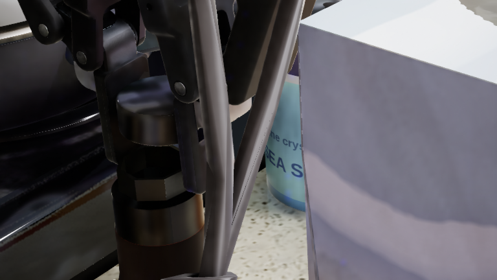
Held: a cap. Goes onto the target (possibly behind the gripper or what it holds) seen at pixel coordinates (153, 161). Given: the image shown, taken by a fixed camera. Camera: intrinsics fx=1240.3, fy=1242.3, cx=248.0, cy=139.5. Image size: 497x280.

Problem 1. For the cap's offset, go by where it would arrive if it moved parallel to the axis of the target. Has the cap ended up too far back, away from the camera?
Yes
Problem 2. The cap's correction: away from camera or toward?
Toward the camera.
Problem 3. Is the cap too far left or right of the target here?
right
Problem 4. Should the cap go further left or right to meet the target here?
left
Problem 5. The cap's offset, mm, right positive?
5.4 mm
